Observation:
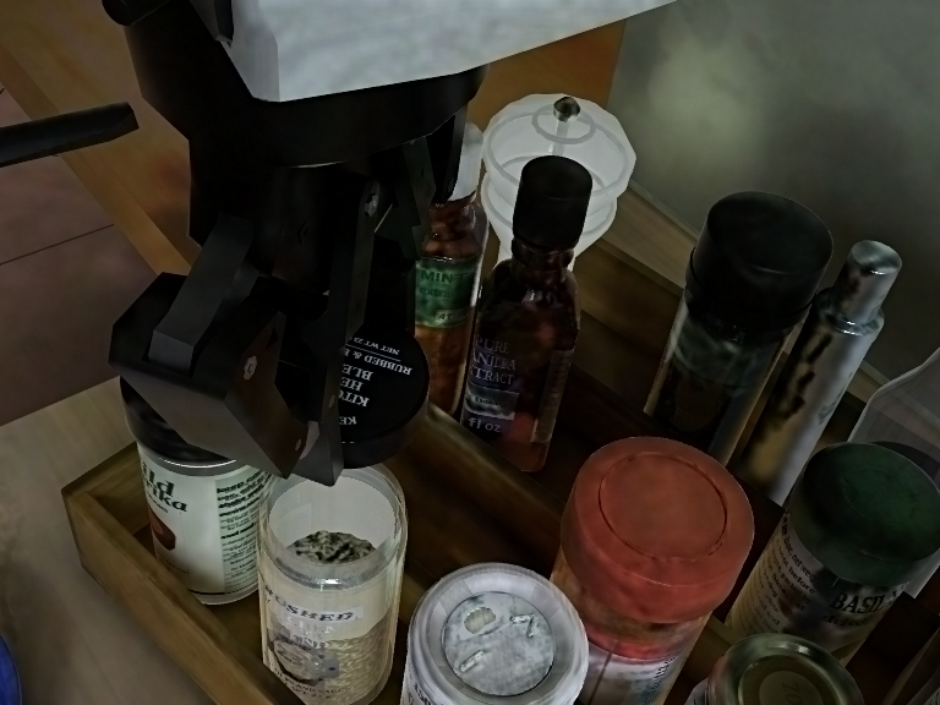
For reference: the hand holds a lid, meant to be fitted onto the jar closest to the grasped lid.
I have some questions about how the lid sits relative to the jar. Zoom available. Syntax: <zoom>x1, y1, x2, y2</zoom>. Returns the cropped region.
<zoom>190, 290, 520, 620</zoom>
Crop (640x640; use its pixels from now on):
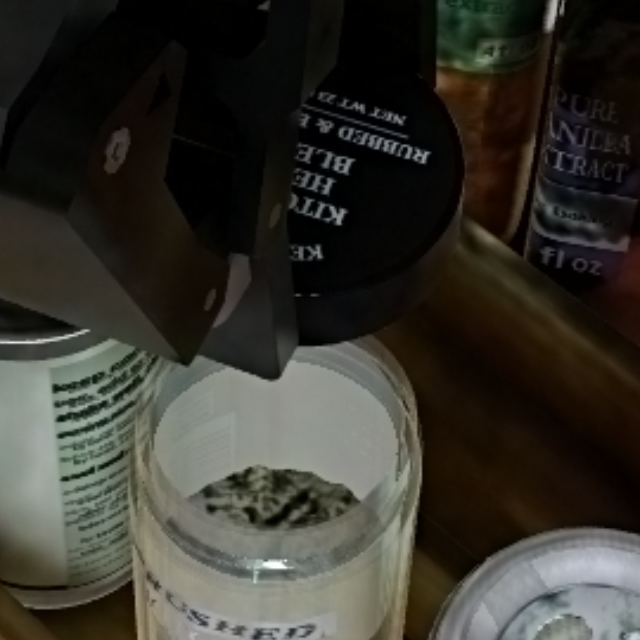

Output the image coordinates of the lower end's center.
(302, 210)

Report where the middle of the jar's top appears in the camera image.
(277, 416)

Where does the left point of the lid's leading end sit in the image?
(142, 206)

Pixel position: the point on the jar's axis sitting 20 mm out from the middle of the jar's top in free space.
(279, 338)

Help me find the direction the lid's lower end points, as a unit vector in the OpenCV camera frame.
[-0.11, 0.59, 0.80]

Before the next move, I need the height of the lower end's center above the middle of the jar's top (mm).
24

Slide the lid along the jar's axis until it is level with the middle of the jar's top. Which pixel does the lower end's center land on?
(299, 307)

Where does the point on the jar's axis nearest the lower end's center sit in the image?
(280, 321)

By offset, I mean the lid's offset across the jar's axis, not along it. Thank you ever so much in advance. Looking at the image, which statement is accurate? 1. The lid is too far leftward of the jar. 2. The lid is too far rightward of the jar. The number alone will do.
2

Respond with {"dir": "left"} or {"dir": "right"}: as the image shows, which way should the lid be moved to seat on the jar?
{"dir": "left"}

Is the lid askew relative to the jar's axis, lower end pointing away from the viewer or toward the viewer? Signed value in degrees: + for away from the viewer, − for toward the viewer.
7

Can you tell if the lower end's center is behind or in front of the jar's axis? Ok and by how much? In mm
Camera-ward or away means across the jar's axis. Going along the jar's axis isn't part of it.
22 mm behind

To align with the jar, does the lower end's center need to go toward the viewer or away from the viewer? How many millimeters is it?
22 mm toward
